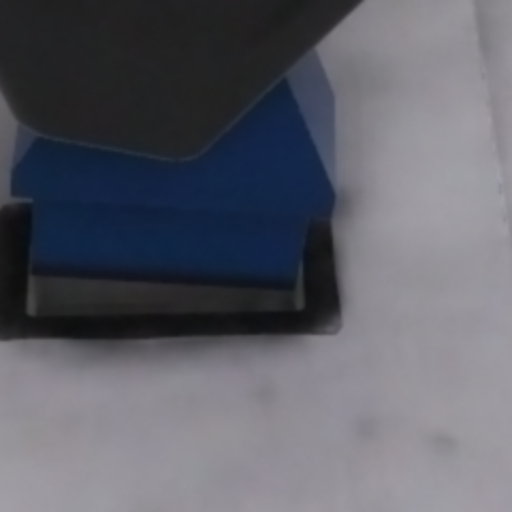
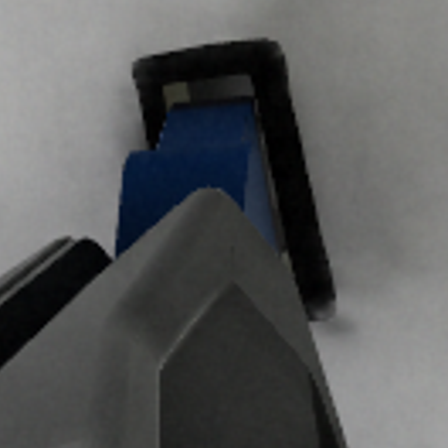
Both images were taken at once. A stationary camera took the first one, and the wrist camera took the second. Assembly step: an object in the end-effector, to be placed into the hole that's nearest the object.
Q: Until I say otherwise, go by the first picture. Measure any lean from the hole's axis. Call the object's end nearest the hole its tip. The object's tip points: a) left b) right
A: a
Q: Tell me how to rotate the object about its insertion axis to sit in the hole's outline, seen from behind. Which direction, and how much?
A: Counterclockwise, 3 degrees
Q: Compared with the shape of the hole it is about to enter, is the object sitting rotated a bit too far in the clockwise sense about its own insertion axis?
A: Yes
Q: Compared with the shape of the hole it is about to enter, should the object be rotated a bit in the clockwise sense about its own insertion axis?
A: No
